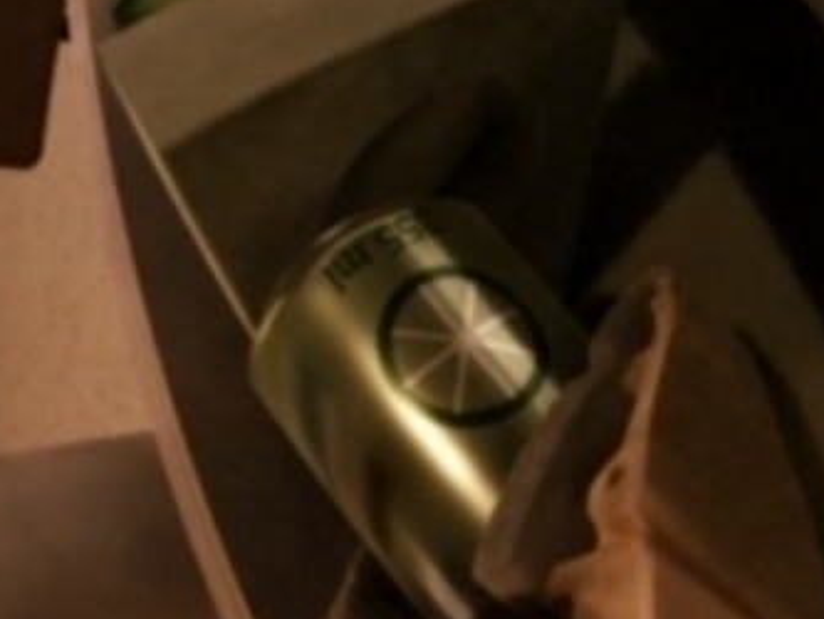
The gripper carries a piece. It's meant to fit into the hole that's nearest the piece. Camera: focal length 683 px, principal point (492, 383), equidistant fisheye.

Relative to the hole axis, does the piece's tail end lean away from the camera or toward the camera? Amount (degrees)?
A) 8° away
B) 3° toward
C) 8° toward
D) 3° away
A
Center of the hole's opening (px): (442, 195)
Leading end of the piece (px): (348, 276)
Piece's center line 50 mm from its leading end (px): (481, 443)
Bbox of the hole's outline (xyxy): [320, 77, 547, 297]
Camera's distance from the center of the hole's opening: 17.1 cm
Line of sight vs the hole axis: 57°
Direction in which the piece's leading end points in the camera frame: [-0.63, -0.76, 0.18]
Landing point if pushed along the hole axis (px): (338, 263)
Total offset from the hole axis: 30.6 mm
